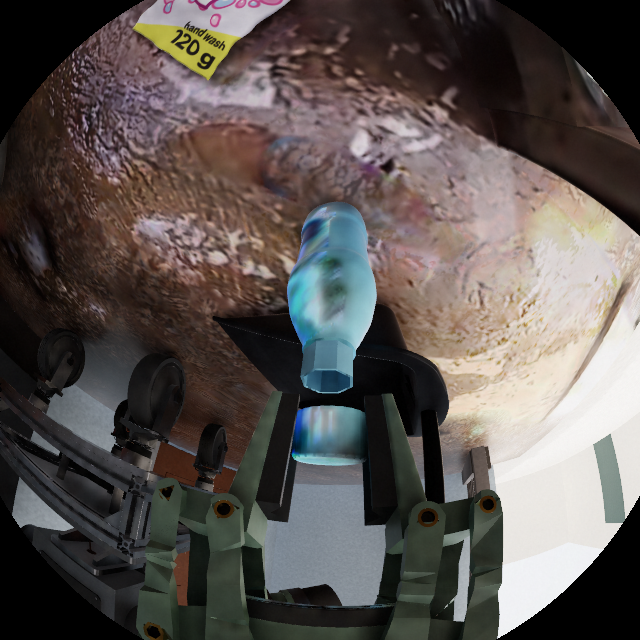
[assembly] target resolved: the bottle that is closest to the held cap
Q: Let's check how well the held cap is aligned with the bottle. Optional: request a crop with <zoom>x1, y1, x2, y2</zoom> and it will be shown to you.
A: <zoom>250, 290, 430, 470</zoom>
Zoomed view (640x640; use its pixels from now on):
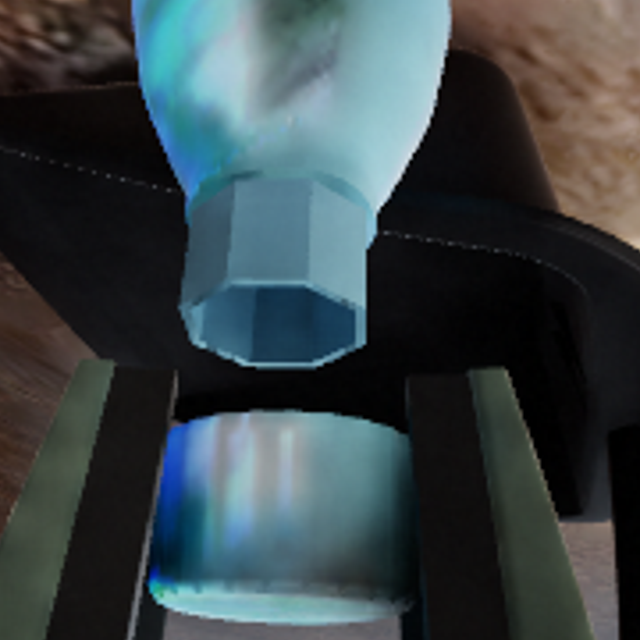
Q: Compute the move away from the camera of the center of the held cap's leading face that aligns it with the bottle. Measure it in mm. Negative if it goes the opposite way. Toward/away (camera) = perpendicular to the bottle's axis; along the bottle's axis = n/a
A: 3.4
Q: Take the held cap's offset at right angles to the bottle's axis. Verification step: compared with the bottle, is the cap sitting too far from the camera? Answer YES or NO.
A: NO
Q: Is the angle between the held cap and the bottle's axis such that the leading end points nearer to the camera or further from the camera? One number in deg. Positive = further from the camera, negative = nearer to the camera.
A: -4
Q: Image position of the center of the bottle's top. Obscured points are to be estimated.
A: (274,327)
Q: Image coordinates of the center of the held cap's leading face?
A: (288,453)
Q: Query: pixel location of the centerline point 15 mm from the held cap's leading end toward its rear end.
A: (283,571)
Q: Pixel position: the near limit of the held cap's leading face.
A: (293,409)
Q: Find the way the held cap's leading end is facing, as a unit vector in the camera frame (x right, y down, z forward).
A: [0.05, -0.77, 0.63]
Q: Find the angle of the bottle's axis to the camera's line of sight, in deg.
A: 61°
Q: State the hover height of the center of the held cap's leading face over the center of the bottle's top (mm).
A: 19.5 mm
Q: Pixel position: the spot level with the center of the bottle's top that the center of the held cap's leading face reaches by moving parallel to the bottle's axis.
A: (296,316)
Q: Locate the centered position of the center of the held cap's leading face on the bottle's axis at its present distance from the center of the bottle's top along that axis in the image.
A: (265,461)
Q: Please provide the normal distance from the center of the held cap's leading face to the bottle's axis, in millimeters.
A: 4.4 mm
